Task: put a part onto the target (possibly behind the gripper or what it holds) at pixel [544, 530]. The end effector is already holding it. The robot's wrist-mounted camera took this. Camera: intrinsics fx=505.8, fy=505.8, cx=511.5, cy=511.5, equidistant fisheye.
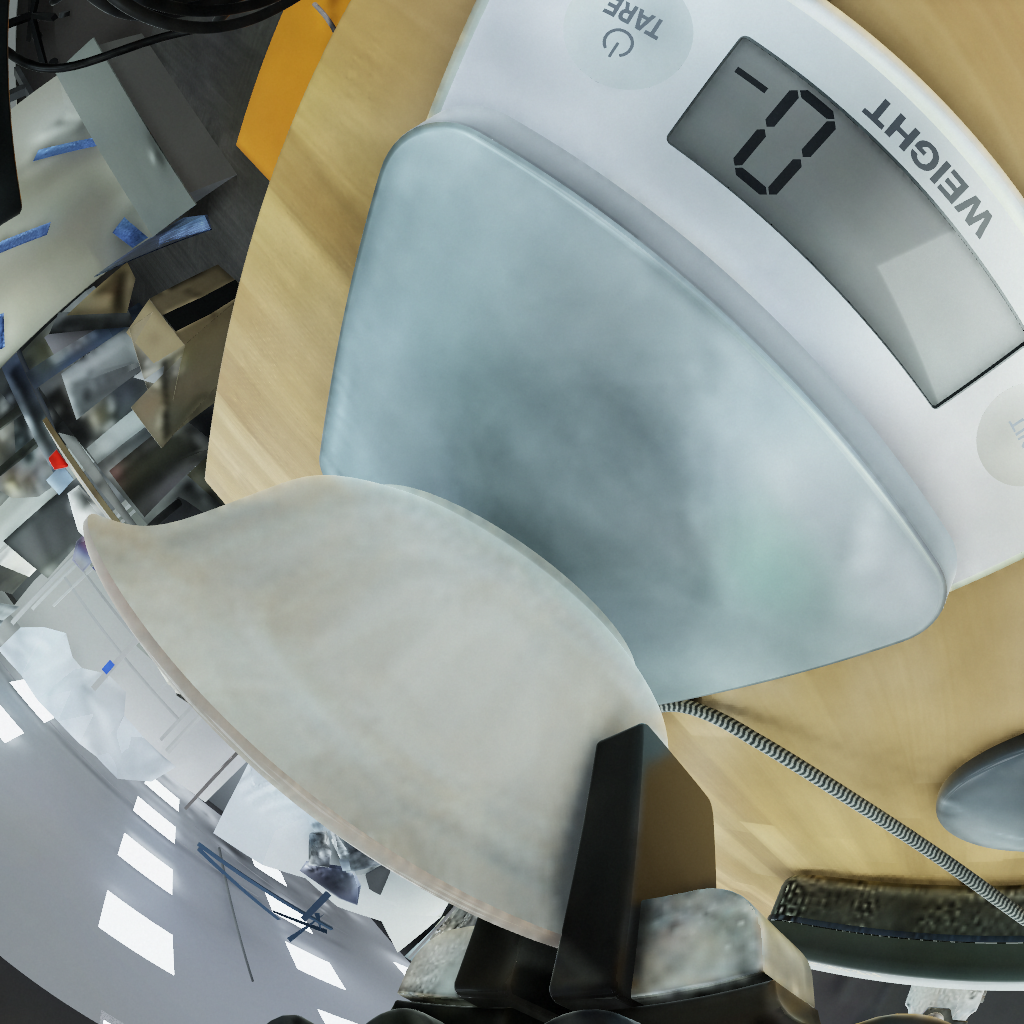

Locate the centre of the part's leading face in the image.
(488, 603)
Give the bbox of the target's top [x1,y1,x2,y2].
[314, 90, 973, 716]
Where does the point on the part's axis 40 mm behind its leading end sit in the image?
(393, 733)
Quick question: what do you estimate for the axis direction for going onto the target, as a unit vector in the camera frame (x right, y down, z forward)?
[0.51, -0.64, 0.57]
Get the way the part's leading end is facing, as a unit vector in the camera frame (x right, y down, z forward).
[0.54, -0.70, 0.46]
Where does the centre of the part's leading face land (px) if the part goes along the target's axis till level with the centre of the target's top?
(531, 545)
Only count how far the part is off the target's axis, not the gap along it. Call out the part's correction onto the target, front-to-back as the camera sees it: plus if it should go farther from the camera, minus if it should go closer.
-9.4 mm
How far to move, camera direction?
9.4 mm toward the camera.
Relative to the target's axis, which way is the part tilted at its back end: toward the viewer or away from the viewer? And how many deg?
Away, 7°
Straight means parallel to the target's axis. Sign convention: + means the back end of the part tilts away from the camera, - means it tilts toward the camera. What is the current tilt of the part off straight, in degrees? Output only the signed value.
+7
